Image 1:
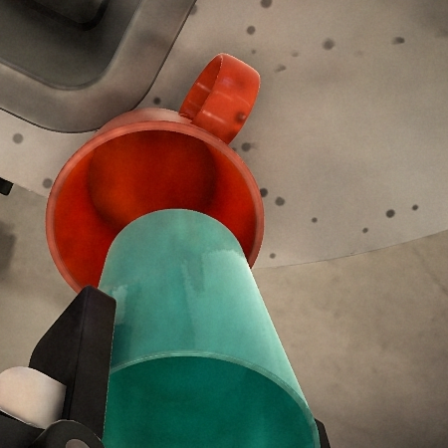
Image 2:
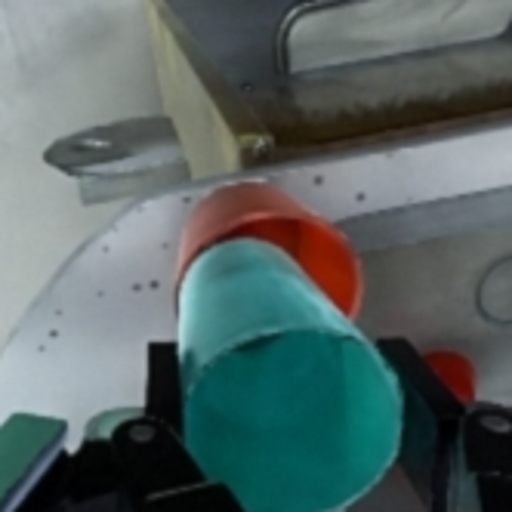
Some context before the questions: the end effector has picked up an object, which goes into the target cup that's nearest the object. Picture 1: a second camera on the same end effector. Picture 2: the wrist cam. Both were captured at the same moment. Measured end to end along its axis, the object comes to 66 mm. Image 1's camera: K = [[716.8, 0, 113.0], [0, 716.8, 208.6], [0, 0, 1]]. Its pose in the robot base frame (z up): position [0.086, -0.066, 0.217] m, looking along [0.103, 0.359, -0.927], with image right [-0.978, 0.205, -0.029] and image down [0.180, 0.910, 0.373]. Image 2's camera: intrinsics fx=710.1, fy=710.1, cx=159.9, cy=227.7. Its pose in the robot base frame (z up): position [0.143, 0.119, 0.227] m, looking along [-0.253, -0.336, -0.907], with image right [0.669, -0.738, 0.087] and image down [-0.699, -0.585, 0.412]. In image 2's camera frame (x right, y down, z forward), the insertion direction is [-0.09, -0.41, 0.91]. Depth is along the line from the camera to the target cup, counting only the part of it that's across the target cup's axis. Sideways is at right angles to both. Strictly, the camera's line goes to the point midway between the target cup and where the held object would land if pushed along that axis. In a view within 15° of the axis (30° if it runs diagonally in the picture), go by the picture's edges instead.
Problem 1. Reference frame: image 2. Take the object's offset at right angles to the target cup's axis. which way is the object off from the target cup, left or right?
left
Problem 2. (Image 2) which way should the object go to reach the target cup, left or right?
right
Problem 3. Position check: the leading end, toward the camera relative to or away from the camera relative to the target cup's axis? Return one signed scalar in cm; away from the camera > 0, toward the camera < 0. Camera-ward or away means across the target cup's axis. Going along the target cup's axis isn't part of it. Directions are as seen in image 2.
-0.79
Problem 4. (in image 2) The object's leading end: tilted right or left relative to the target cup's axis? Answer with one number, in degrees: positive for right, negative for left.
0
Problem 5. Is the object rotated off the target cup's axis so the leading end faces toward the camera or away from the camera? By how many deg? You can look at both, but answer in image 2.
5° away
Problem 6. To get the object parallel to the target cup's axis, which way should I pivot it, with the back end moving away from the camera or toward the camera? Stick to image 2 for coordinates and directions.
Away
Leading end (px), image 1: (174, 269)
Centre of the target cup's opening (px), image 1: (154, 228)
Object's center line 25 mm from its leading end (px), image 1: (177, 325)
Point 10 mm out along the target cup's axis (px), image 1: (155, 244)
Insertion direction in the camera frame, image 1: [0.03, -0.37, 0.93]
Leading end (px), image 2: (241, 295)
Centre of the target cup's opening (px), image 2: (270, 298)
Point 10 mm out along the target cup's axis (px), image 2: (278, 315)
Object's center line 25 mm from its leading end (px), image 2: (256, 335)
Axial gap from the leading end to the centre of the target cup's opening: 0.51 cm
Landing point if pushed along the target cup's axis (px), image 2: (238, 287)
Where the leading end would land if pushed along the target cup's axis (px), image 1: (173, 260)
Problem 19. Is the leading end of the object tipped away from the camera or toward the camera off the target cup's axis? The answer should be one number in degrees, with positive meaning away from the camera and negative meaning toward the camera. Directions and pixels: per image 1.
-5
